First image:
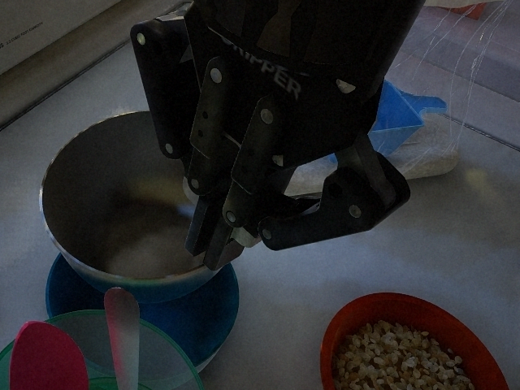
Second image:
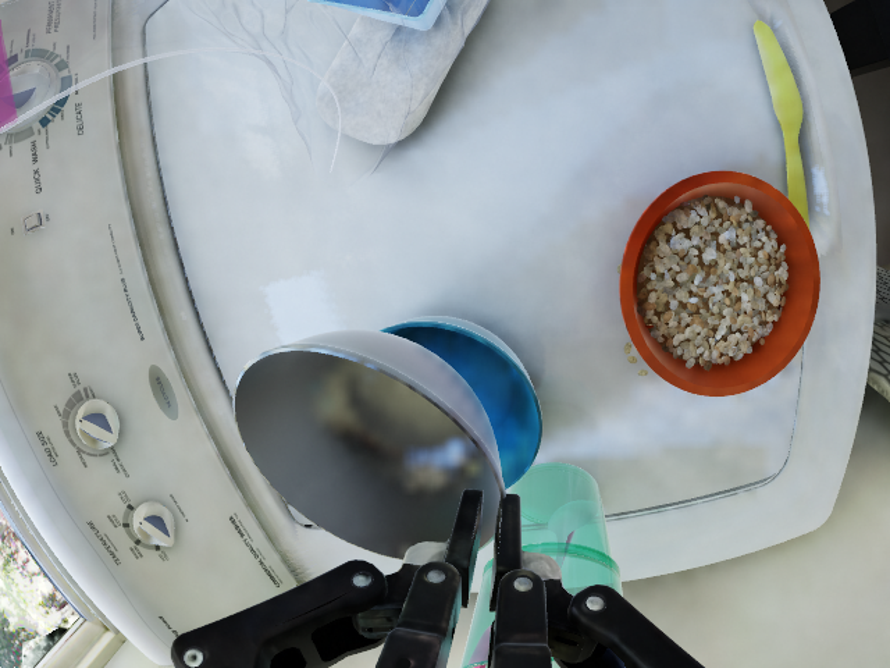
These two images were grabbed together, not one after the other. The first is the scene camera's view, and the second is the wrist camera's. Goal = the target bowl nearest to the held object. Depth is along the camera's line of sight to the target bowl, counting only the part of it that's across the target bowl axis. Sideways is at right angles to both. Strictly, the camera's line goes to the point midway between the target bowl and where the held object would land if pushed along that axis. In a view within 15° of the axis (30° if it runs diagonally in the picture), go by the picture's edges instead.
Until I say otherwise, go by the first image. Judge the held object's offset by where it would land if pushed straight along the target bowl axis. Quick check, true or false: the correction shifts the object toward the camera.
True
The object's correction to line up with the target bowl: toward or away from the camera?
Toward
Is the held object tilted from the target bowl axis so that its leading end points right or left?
Right
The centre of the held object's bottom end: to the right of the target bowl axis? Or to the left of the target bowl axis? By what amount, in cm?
Right, 0.15 cm
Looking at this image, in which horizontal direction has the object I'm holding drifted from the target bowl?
To the right.
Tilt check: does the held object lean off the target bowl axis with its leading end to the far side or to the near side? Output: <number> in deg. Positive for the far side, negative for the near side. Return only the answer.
3
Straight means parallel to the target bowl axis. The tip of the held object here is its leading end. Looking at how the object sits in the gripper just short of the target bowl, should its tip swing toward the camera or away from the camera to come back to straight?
Its tip should swing 3° toward the camera.
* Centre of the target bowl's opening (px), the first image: (145, 287)
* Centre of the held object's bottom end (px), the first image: (152, 245)
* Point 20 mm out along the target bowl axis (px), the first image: (147, 266)
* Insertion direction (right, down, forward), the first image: [-0.18, 0.68, 0.71]
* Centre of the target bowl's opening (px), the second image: (434, 423)
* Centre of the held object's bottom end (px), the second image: (399, 403)
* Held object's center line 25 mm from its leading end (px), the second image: (377, 436)
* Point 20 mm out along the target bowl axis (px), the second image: (423, 445)
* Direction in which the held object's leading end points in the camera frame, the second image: [0.28, -0.45, 0.85]
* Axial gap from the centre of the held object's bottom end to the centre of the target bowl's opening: 1.10 cm
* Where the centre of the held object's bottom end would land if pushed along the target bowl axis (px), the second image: (406, 393)
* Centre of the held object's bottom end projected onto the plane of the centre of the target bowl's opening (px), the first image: (151, 257)
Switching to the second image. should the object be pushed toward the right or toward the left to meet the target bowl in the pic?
toward the right
